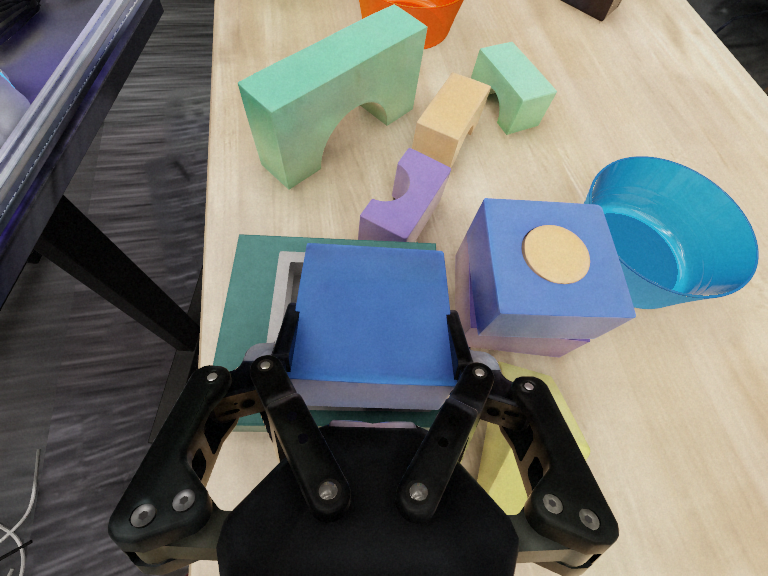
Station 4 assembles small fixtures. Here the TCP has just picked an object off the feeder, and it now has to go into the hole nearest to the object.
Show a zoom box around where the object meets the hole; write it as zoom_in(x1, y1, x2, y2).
zoom_in(180, 220, 500, 540)
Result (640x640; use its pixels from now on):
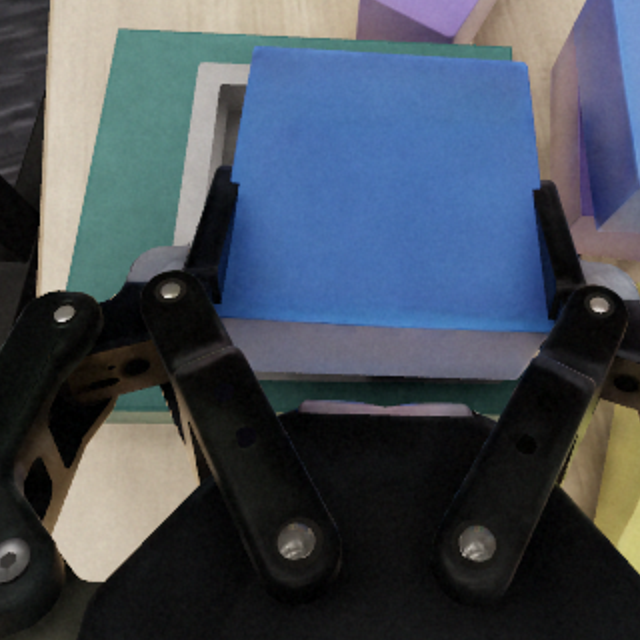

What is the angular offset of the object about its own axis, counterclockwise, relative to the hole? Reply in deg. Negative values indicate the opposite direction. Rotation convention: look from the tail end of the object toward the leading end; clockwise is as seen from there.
-1

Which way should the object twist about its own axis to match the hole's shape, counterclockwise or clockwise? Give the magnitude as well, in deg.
counterclockwise, 1 degree

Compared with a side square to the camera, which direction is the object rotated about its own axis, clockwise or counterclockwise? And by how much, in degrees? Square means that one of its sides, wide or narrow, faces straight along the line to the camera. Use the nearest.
counterclockwise, 4 degrees

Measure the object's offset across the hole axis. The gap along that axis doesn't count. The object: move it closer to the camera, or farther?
Farther

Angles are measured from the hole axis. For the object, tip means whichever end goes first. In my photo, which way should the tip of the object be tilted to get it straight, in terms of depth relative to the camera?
Away from the camera
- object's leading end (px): (381, 241)
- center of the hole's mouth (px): (342, 209)
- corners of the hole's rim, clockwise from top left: (219, 82), (471, 93), (481, 355), (186, 350)
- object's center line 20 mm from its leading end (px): (384, 206)
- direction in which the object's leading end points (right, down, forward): [-0.08, 0.57, 0.82]
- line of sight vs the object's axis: 27 degrees
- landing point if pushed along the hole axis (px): (379, 248)
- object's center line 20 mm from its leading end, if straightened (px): (384, 217)
